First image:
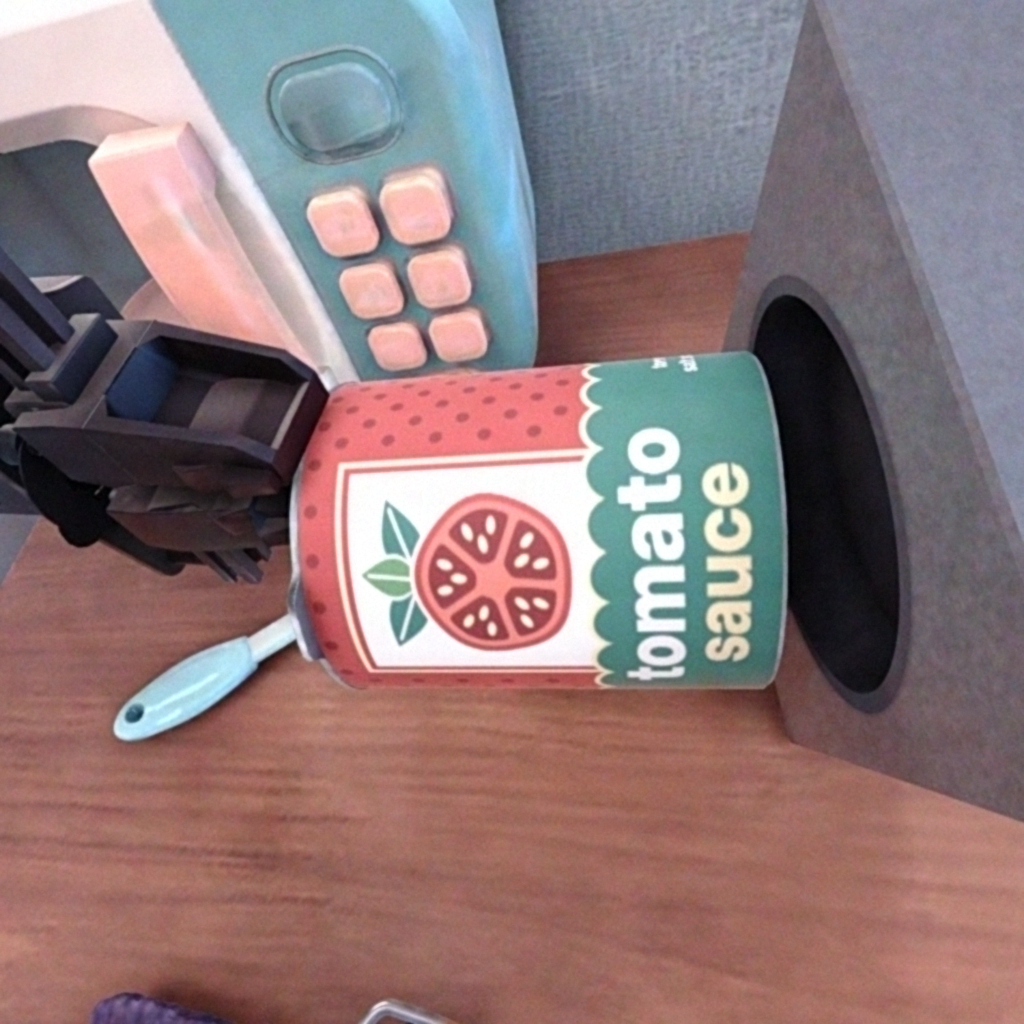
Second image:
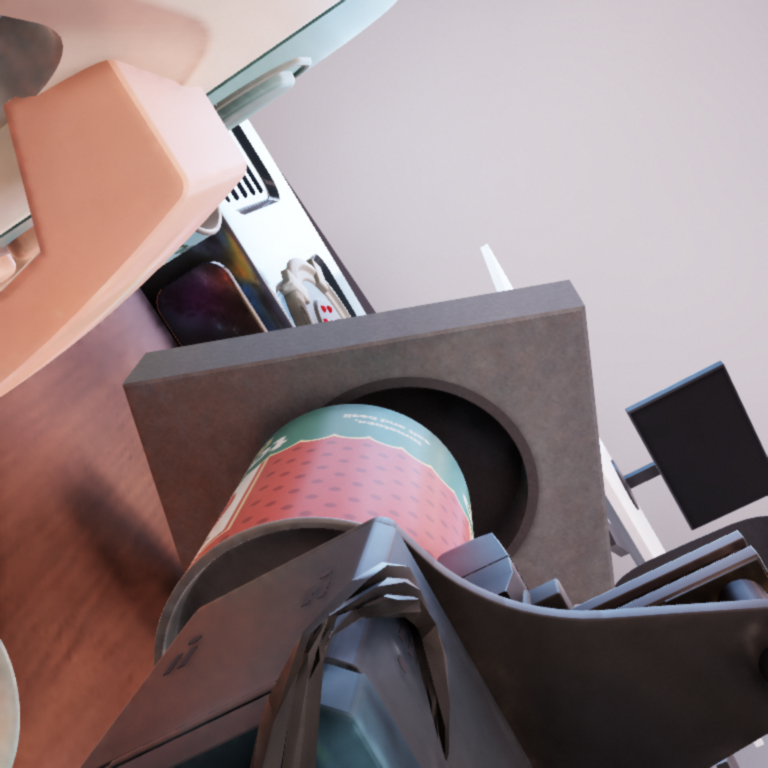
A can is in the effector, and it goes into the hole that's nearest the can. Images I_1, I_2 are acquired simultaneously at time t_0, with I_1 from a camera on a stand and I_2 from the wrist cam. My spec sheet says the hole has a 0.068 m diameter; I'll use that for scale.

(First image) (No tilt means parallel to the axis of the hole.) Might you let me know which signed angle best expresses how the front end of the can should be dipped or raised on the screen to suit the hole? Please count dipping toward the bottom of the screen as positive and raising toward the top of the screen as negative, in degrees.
-8°
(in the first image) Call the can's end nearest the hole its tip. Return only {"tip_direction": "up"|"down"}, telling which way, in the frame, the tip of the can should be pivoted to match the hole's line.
{"tip_direction": "up"}
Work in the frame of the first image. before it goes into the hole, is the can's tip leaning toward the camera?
yes
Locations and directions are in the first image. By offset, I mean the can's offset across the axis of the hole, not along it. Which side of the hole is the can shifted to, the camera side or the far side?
The far side, 15.2 mm.
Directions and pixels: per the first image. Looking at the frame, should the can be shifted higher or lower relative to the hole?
Higher
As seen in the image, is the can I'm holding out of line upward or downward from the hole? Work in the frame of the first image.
downward
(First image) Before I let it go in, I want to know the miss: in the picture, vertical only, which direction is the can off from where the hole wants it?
Down
